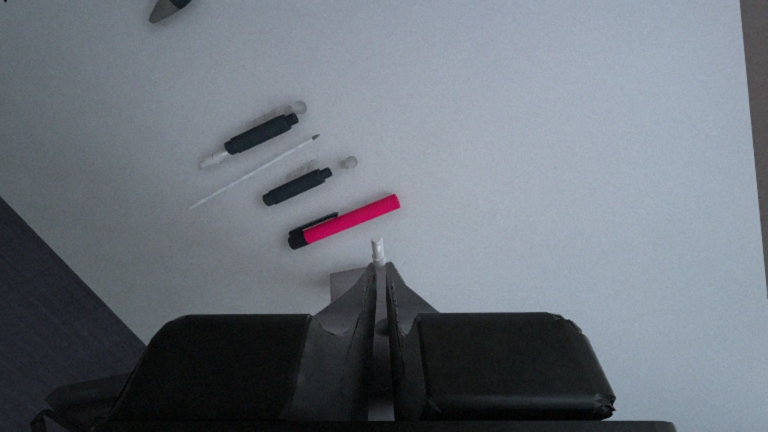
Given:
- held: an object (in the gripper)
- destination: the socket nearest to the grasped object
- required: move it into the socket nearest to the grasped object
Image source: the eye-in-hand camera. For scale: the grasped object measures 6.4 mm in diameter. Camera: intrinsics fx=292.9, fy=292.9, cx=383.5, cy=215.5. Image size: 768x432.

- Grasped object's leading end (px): [380, 267]
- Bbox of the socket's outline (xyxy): [376, 319, 398, 335]
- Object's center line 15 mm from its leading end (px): [377, 248]
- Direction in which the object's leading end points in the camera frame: [0.06, 0.70, 0.71]
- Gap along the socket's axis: 30 mm
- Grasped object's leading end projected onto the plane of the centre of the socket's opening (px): [386, 316]
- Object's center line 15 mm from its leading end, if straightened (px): [376, 240]
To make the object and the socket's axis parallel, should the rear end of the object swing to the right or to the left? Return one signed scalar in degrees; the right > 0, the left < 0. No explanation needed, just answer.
0
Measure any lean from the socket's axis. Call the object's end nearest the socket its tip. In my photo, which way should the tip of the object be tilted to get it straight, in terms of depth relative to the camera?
Toward the camera
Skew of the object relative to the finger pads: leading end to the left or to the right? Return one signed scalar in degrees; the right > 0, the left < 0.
2
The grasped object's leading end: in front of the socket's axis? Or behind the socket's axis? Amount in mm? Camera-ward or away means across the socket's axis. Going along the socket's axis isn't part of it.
8 mm behind
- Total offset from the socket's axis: 8 mm
